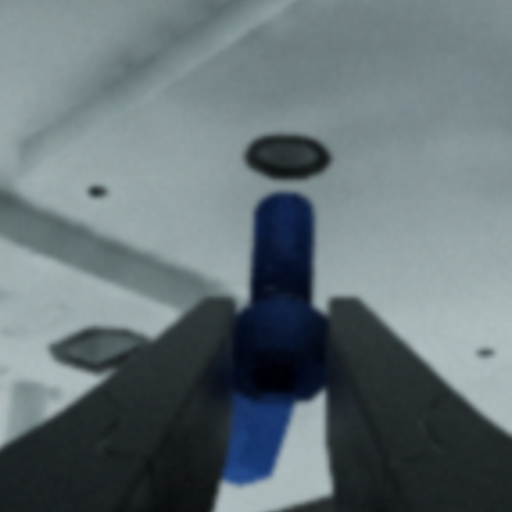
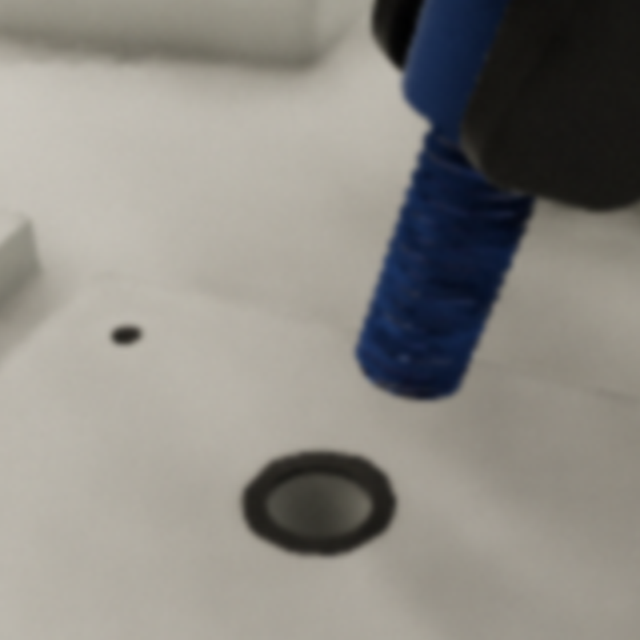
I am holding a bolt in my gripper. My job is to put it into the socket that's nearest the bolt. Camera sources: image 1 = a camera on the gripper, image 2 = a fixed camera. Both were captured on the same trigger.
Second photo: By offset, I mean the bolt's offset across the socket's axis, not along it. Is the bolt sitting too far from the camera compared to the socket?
Yes
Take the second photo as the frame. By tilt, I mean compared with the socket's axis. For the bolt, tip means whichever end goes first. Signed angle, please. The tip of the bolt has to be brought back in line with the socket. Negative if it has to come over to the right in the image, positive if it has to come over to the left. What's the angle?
-12°
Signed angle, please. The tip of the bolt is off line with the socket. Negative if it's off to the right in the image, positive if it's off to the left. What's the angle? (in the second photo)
12°
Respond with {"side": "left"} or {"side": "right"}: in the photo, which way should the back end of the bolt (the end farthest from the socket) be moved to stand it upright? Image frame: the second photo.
{"side": "left"}
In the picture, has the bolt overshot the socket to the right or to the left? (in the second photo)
It has overshot to the right.
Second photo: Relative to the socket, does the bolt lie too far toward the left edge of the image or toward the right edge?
It lies too far toward the right edge.
